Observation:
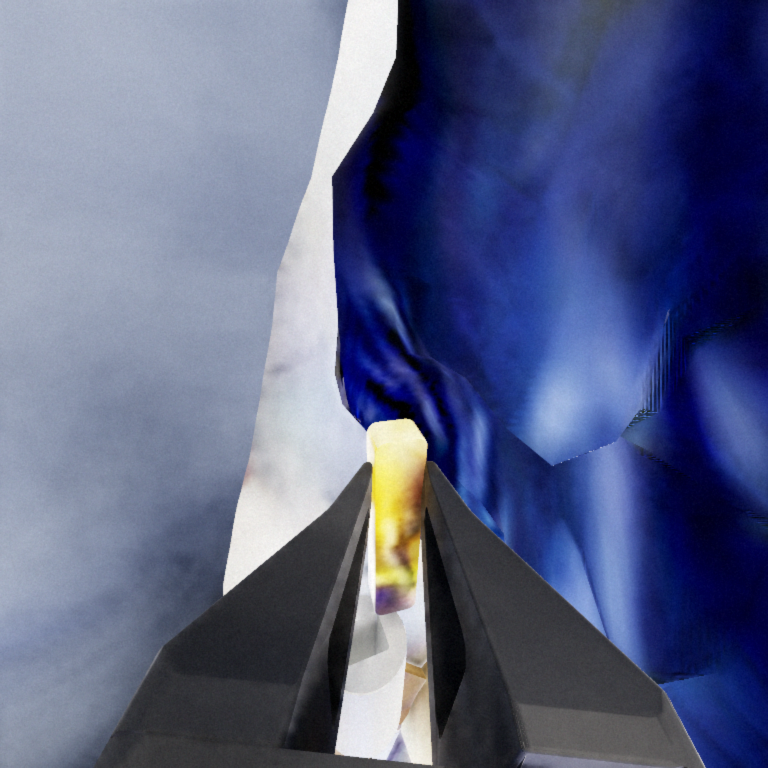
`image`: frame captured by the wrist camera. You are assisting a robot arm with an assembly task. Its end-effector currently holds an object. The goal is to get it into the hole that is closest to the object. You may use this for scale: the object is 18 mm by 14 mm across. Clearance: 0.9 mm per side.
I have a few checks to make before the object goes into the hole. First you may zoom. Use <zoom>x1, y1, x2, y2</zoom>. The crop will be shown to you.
<zoom>260, 440, 500, 680</zoom>
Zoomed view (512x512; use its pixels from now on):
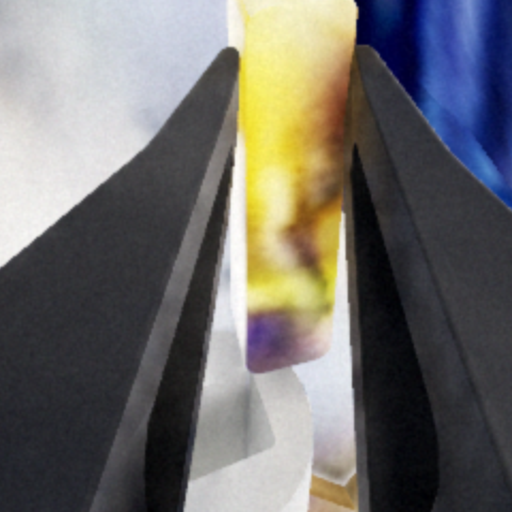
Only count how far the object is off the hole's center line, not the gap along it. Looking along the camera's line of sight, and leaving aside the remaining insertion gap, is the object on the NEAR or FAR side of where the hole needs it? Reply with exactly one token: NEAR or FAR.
FAR
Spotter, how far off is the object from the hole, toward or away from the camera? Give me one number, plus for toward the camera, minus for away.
-6.4 mm
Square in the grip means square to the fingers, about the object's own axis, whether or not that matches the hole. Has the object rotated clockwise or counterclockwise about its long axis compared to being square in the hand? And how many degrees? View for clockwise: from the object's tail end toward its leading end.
17° counterclockwise
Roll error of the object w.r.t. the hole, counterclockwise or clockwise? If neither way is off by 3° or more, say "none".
clockwise
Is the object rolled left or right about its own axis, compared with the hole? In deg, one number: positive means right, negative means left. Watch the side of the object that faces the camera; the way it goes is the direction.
-7
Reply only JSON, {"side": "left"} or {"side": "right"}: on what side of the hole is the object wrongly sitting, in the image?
{"side": "right"}
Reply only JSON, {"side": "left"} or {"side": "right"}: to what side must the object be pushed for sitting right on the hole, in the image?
{"side": "left"}
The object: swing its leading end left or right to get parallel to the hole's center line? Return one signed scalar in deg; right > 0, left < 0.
-1
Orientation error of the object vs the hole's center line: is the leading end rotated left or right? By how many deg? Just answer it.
1° right
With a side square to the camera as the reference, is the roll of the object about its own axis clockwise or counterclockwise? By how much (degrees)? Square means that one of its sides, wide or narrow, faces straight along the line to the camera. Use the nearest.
17° counterclockwise
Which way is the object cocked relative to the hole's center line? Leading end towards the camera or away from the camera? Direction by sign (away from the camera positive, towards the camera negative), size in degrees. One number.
+1
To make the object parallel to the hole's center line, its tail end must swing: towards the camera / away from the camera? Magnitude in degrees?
1° away
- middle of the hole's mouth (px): (219, 423)
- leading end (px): (280, 335)
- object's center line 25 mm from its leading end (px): (282, 249)
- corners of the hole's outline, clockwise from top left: (162, 401), (251, 369), (277, 445), (182, 485)
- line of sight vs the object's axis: 33°
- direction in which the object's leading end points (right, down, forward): [-0.01, 0.92, 0.40]
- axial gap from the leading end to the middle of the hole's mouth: 18.0 mm
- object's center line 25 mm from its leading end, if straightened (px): (285, 247)
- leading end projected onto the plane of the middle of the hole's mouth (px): (276, 392)
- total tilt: 2°
